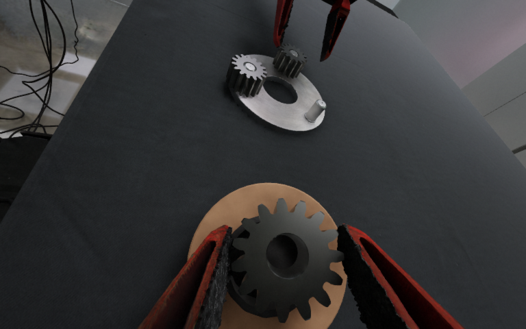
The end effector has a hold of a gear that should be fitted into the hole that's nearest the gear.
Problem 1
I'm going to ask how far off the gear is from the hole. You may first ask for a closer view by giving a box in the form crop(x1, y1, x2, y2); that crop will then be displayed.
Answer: crop(180, 119, 390, 329)
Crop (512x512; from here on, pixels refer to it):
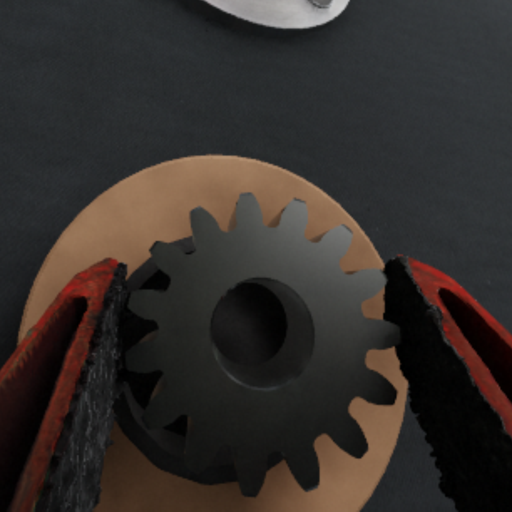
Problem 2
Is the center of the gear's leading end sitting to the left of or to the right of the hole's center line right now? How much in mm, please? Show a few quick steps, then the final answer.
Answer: Leading end at (248,322), hole at (220,350)
Gap along the axis ≈ 11.8 mm
Pushed straight in, it lands at (237,316)
Its miss has a component of 16.8 px right
Scale that way ≈ 4.6 px/mm
Offset = 16.8 / 4.6 = 3.7 mm
So: right, 3.7 mm
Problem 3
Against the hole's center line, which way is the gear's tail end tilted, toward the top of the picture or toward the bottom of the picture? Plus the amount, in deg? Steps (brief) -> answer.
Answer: Leading end at (248,322)
20 mm back along its center line: (258,330)
If it were straight, that would be at (273,338)
The difference has a component of 8.7 px toward the top of the picture
At about 6.76 px/mm, that's 8.7 / 6.76 = 1.3 mm
Its tail end leans asin(1.3 / 20) = 4° that way, so its leading end points toward the bottom of the picture
So: up, 4°
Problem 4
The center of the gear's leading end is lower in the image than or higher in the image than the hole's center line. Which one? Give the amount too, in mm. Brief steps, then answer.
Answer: Leading end at (248,322), hole at (220,350)
Gap along the axis ≈ 11.8 mm
Pushed straight in, it lands at (237,316)
Its miss has a component of 34.1 px toward the top of the picture
Scale that way ≈ 5.02 px/mm
Offset = 34.1 / 5.02 = 6.8 mm
So: higher, 6.8 mm
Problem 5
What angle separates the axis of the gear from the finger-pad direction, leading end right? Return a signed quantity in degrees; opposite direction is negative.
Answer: -1
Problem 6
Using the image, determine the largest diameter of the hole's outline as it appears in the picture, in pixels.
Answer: 219 px
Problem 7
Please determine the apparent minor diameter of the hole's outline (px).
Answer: 198 px
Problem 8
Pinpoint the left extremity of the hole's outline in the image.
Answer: (117,352)
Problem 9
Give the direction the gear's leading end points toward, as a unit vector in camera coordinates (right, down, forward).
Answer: [0.00, 0.32, 0.95]
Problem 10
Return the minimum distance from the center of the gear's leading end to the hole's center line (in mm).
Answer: 7.7 mm
